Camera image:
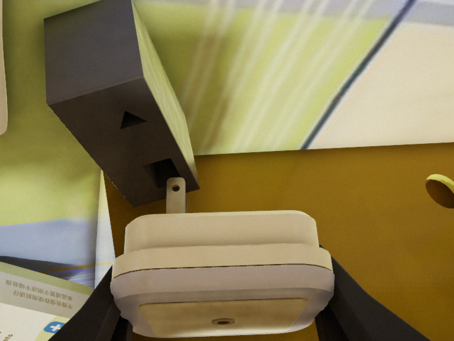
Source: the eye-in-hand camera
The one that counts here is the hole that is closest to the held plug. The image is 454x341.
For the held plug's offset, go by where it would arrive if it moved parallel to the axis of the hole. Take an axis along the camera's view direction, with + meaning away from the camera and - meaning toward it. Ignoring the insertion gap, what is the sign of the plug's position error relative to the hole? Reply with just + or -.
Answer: +

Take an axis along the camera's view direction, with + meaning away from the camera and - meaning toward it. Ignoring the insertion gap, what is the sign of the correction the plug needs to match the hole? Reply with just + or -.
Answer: -

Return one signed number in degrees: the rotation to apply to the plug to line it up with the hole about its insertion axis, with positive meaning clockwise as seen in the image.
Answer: -11

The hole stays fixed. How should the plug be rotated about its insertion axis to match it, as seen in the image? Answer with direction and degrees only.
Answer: counterclockwise 11 degrees

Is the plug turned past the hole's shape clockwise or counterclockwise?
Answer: clockwise

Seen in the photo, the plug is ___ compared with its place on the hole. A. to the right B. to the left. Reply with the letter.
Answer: A

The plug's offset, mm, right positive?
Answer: 4.1 mm

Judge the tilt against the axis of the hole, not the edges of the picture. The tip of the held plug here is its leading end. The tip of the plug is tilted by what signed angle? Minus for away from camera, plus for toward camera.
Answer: +2°

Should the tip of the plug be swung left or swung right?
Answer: It should be swung left.

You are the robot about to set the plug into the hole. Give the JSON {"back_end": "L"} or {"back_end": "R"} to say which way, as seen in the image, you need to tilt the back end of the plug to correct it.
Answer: {"back_end": "R"}

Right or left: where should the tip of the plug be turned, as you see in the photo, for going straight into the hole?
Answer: left
